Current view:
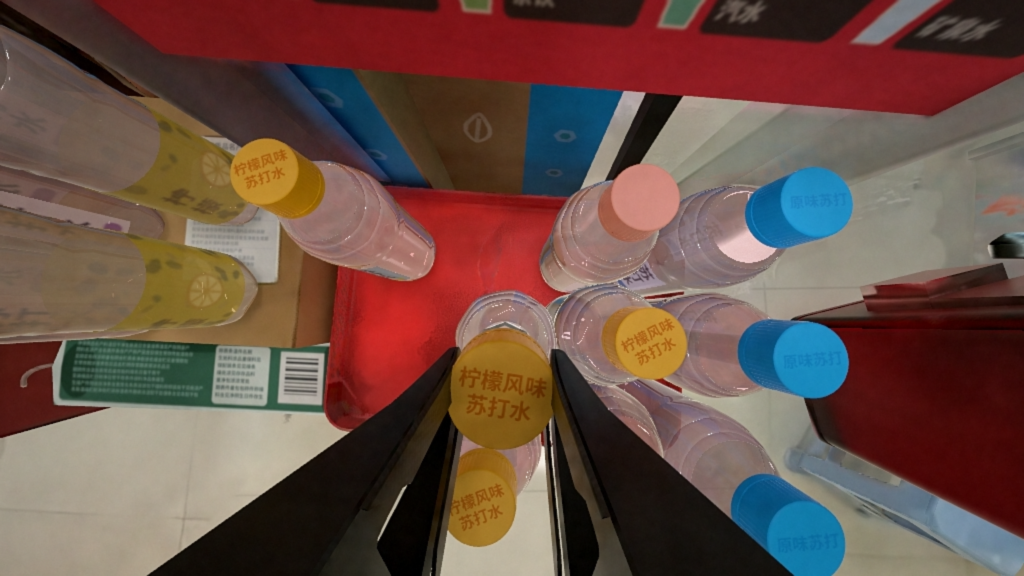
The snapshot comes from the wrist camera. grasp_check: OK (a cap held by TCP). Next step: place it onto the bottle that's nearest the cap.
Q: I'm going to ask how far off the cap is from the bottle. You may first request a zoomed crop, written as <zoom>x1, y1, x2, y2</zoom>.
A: <zoom>400, 260, 590, 450</zoom>
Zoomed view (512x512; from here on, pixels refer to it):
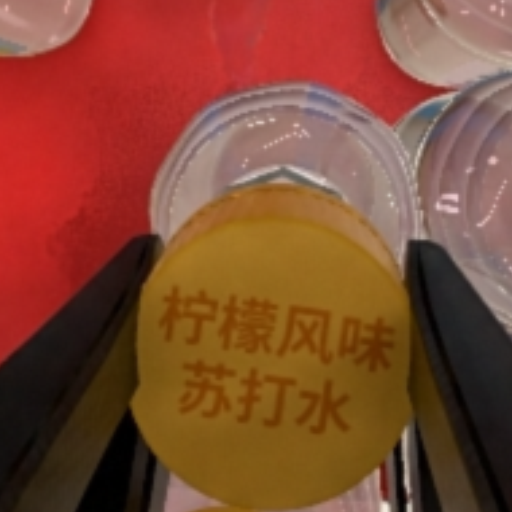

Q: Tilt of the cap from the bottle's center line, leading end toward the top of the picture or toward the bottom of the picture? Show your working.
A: Leading end at [277, 311]
10 mm back along its center line: [274, 338]
If it were straight, that would be at [274, 329]
The difference has a component of 8.5 px toward the bottom of the picture
At about 9.31 px/mm, that's 8.5 / 9.31 = 0.9 mm
Its back end leans asin(0.9 / 10) = 5° that way, so its leading end points toward the top of the picture
So: up

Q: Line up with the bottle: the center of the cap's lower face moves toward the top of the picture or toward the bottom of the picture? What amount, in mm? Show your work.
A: Leading end at [277, 311], bottle at [280, 250]
Gap along the axis ≈ 29.0 mm
Pushed straight on, it lands at [282, 274]
Its miss has a component of 23.2 px toward the bottom of the picture
Scale that way ≈ 6.51 px/mm
Offset = 23.2 / 6.51 = 3.6 mm
So: up, 3.6 mm
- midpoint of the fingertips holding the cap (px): [278, 283]
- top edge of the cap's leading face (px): [277, 182]
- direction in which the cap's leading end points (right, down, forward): [0.00, -0.01, 1.00]
